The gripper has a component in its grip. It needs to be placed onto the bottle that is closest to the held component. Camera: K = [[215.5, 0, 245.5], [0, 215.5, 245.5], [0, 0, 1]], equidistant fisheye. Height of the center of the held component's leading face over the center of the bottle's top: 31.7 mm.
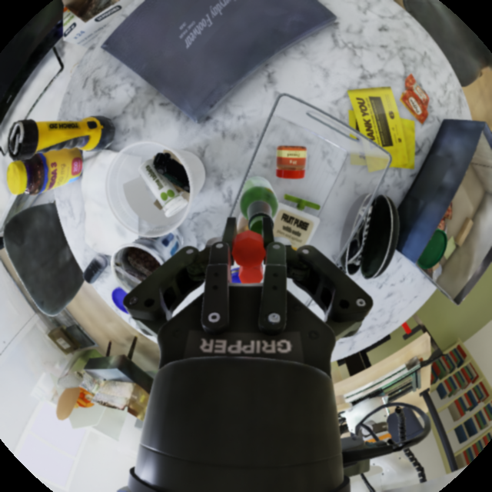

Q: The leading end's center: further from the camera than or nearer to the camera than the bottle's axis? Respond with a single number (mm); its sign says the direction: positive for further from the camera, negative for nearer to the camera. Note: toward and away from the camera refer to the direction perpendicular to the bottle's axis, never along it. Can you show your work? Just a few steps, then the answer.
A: Leading end at (249, 245), bottle at (261, 231)
Gap along the axis ≈ 31.7 mm
Pushed straight on, it lands at (249, 230)
Its miss has a component of 1.3 px nearer to the camera
Scale that way ≈ 1.05 px/mm
Offset = 1.3 / 1.05 = 1.2 mm
=> -1.2
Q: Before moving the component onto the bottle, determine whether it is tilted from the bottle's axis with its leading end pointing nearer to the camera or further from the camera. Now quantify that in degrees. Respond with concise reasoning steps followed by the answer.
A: If it were straight, the component would be seen about 26° from end-on
It's seen about 23° from end-on
Its tail end leans 26 - 23 = 3° nearer to the camera, so its leading end points further from the camera
=> 3° further
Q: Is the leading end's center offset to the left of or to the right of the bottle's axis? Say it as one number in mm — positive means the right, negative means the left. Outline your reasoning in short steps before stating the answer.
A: Leading end at (249, 245), bottle at (261, 231)
Gap along the axis ≈ 31.7 mm
Pushed straight on, it lands at (249, 230)
Its miss has a component of 11.9 px to the left
Scale that way ≈ 1.14 px/mm
Offset = 11.9 / 1.14 = 10.4 mm
=> -10.4
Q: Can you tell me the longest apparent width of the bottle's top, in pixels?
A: 23
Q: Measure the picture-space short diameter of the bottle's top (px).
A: 21
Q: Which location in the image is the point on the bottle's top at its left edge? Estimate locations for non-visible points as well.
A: (250, 231)
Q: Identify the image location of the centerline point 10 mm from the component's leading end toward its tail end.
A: (248, 251)
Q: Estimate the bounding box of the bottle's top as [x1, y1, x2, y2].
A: [250, 220, 272, 241]
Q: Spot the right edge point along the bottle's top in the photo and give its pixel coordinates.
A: (273, 230)
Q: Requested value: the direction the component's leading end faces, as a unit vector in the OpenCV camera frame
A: [0.03, -0.38, 0.92]
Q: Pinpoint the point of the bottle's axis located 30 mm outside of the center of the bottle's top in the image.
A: (263, 245)
